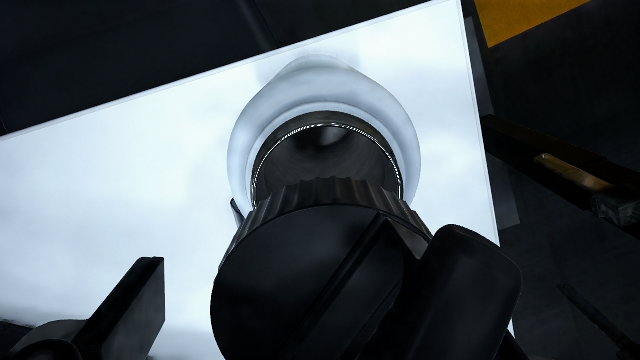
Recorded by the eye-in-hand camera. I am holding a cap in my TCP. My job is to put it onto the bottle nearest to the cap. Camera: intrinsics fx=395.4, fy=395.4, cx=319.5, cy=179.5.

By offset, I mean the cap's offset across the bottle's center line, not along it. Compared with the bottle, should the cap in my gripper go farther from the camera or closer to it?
It should go closer to the camera.
